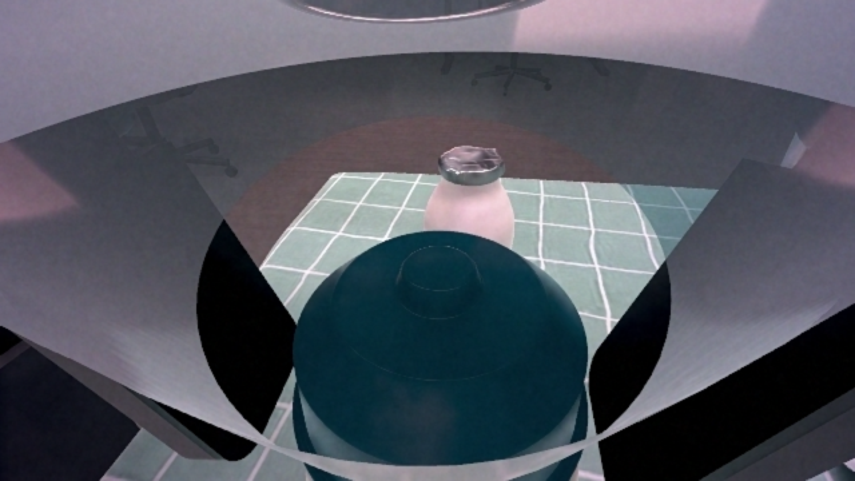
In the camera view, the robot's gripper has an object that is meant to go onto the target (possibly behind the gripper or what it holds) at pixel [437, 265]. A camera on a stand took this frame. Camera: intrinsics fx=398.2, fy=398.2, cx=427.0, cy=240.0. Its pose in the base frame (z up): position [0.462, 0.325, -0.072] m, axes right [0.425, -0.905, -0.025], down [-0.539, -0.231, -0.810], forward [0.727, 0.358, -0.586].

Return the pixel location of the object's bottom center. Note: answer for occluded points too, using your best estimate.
(430, 234)

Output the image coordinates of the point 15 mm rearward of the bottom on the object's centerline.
(425, 106)

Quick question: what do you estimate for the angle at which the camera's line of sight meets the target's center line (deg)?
50

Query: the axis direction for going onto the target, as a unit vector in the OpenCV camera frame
[0.02, 0.81, 0.59]

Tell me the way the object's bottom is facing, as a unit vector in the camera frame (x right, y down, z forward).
[0.03, 0.67, 0.74]

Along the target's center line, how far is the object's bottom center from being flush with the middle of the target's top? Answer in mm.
9.7 mm

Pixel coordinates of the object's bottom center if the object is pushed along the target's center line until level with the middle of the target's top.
(431, 299)

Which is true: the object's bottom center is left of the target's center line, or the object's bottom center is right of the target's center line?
Left

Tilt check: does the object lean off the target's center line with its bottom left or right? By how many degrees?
0°

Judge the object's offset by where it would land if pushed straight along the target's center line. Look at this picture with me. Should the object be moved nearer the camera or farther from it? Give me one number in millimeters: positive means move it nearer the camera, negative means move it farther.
-6.4 mm

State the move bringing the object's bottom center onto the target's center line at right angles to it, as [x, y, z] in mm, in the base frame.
[6.1, 1.9, 0.0]

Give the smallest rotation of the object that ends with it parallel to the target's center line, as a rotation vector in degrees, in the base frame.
[-5, 11, 0]

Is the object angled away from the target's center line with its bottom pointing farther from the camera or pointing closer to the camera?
Farther

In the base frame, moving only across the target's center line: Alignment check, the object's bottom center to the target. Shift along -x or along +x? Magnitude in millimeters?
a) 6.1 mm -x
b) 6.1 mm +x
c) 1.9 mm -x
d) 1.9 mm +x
b

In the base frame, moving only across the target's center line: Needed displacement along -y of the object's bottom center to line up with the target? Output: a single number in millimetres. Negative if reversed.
-1.9
